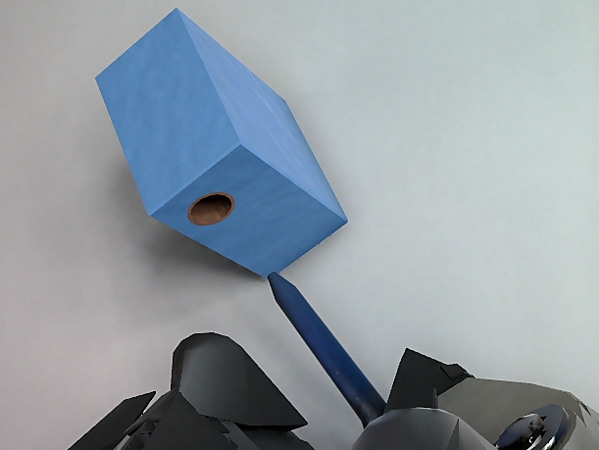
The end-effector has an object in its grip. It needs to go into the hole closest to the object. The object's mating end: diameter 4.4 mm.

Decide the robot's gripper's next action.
Swing the object's tail end 11.8 degrees left and 11.0 degrees closer to the camera, pivoting on its leading end. Move the object 4.6 mm left. Then slide it straight in.

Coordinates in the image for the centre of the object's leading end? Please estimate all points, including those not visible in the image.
[271, 274]

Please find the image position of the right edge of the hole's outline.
[231, 200]

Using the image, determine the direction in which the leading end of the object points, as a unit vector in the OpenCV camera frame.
[-0.59, -0.76, 0.29]

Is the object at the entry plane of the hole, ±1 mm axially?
no

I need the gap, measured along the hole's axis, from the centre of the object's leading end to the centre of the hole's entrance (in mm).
16.7 mm

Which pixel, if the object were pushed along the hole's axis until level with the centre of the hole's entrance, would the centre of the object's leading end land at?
[235, 196]
